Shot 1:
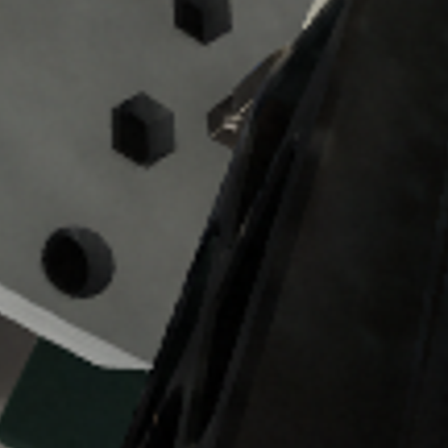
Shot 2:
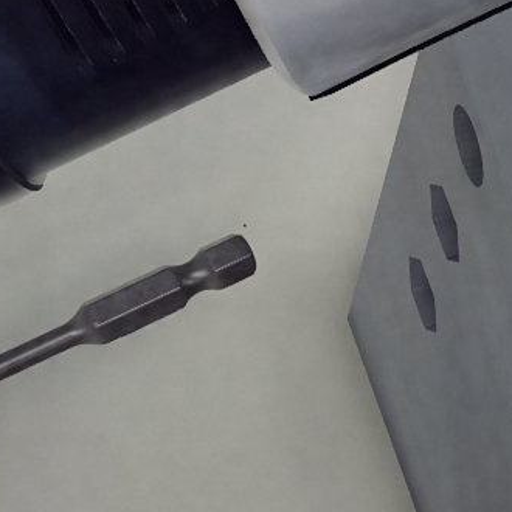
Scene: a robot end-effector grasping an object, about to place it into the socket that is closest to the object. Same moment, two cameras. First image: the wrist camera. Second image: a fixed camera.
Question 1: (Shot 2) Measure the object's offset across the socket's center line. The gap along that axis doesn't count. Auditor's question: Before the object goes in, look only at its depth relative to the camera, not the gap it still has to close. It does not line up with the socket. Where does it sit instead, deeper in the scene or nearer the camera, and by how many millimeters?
Nearer the camera, 3.7 mm
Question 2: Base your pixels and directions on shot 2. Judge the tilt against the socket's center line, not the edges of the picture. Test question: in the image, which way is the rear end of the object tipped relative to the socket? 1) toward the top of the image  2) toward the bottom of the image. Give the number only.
2
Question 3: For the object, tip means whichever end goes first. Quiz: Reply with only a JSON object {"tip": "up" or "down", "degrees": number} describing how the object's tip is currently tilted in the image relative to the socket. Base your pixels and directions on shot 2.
{"tip": "up", "degrees": 10}
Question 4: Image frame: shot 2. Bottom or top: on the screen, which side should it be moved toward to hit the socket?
bottom
